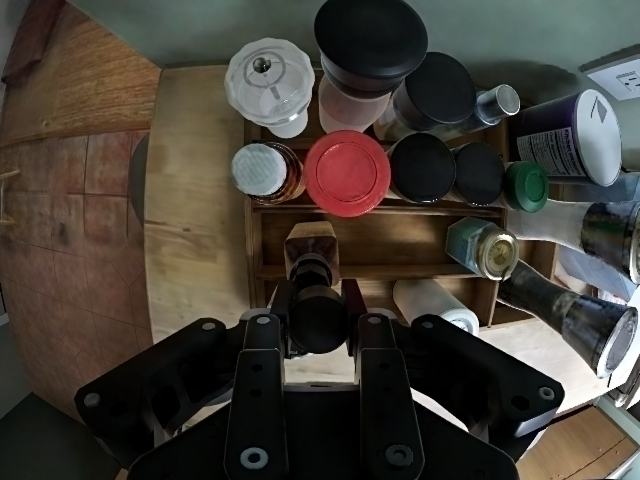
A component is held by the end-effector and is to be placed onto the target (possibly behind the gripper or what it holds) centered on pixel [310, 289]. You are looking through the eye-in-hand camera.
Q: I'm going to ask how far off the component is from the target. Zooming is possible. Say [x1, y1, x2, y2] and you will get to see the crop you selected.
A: [270, 240, 380, 350]
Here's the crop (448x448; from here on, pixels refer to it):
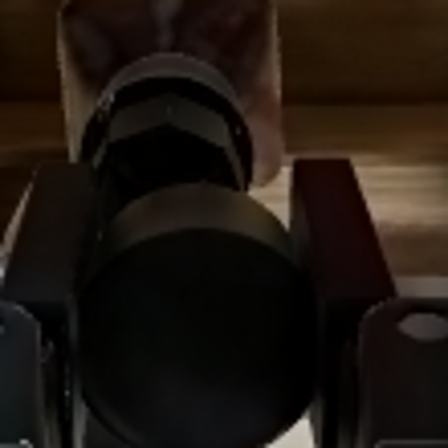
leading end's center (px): (196, 287)
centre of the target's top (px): (165, 199)
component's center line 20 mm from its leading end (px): (197, 354)
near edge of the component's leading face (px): (200, 182)
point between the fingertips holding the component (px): (195, 233)
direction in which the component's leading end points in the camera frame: [-0.01, -0.10, 1.00]
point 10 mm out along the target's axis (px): (163, 227)
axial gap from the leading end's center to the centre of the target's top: 19 mm
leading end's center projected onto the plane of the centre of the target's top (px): (196, 228)
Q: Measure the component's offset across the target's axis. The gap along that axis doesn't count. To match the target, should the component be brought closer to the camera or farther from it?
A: Closer
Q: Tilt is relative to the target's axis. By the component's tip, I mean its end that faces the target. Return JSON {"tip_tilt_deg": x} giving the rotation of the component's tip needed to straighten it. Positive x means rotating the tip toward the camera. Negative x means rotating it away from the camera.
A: {"tip_tilt_deg": 5}
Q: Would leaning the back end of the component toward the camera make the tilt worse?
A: Yes
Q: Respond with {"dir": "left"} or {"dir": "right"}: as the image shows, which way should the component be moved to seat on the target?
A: {"dir": "left"}
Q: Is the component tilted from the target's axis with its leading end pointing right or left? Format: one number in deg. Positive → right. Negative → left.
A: 0
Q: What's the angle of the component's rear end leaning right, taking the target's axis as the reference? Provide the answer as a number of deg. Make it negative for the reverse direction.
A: 0
